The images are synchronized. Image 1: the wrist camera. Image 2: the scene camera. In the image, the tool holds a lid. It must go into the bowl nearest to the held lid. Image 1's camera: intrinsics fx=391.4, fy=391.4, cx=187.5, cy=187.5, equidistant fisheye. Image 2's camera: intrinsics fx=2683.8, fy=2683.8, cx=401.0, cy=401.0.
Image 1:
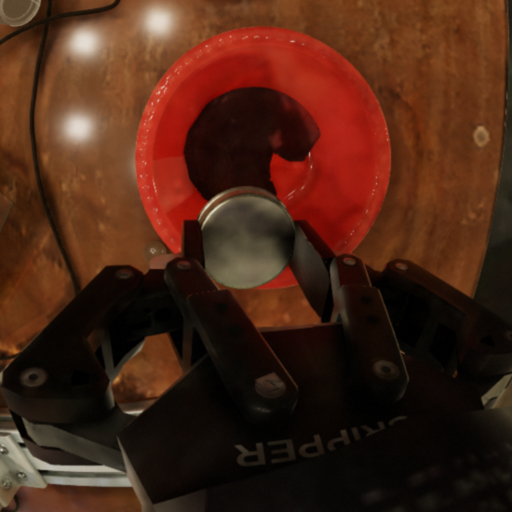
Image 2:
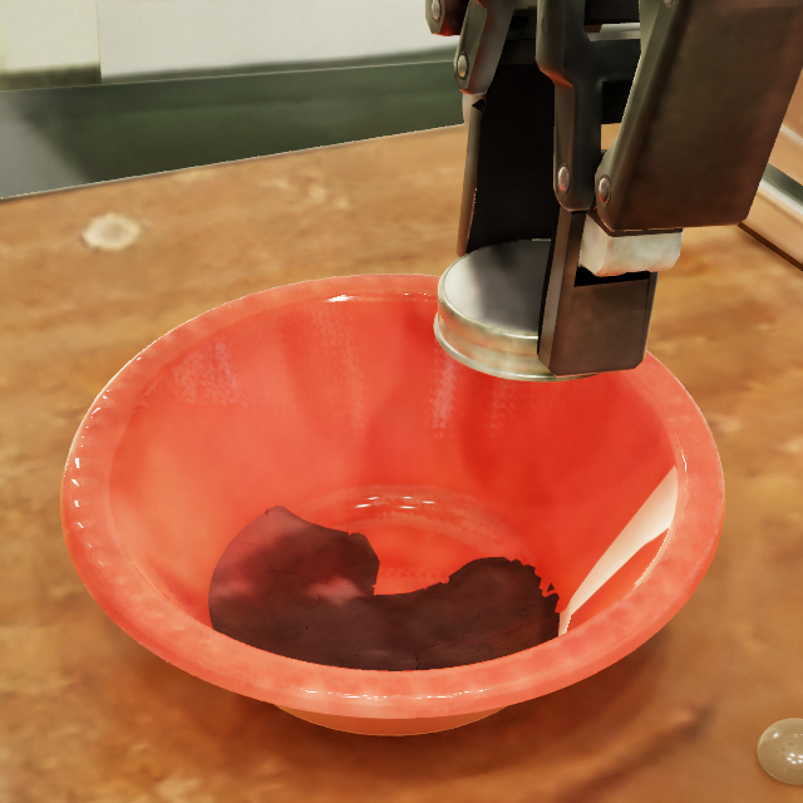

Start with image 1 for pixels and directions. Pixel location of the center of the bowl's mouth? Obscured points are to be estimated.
[268, 162]

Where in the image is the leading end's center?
[243, 235]

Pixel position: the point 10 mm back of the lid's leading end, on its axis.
[247, 243]

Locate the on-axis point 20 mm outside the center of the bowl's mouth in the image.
[271, 167]

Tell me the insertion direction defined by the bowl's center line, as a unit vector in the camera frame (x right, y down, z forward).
[0.12, -0.18, 0.98]

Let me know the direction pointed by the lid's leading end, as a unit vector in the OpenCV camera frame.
[-0.03, -0.21, 0.98]

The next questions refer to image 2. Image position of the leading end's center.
[540, 329]

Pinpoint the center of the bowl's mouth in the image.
[391, 463]

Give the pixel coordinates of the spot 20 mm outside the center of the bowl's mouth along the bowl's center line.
[392, 394]

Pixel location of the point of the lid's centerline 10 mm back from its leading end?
[541, 288]

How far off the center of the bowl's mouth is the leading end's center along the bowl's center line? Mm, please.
40.6 mm

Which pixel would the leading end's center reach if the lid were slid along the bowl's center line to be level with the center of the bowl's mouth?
[531, 473]

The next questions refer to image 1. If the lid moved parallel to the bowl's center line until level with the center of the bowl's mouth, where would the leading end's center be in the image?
[242, 213]

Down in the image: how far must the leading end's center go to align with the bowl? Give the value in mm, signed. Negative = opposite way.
-28.3

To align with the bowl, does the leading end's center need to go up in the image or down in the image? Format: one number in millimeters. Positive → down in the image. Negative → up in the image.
-28.3

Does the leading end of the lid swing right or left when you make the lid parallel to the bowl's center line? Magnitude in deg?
9° right

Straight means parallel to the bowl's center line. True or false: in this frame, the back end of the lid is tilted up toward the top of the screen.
False

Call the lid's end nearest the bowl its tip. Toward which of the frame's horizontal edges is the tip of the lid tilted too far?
Toward the top edge

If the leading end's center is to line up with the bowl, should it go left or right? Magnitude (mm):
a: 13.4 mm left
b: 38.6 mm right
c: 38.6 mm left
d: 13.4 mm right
d
